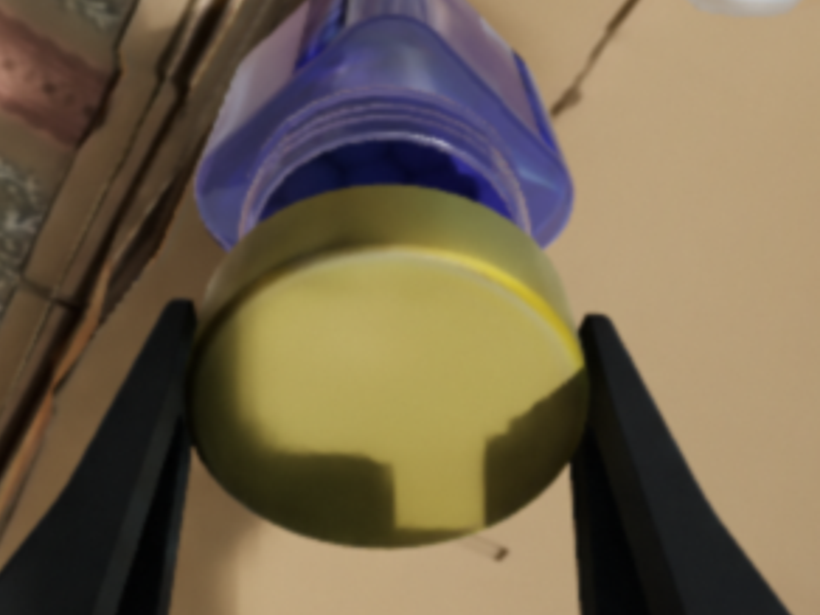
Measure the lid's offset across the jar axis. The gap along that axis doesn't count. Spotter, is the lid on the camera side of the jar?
Yes
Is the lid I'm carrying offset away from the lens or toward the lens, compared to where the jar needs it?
It's offset toward the lens.
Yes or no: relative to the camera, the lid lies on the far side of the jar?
No
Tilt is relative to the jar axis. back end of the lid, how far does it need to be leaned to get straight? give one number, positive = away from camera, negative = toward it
-3.6°
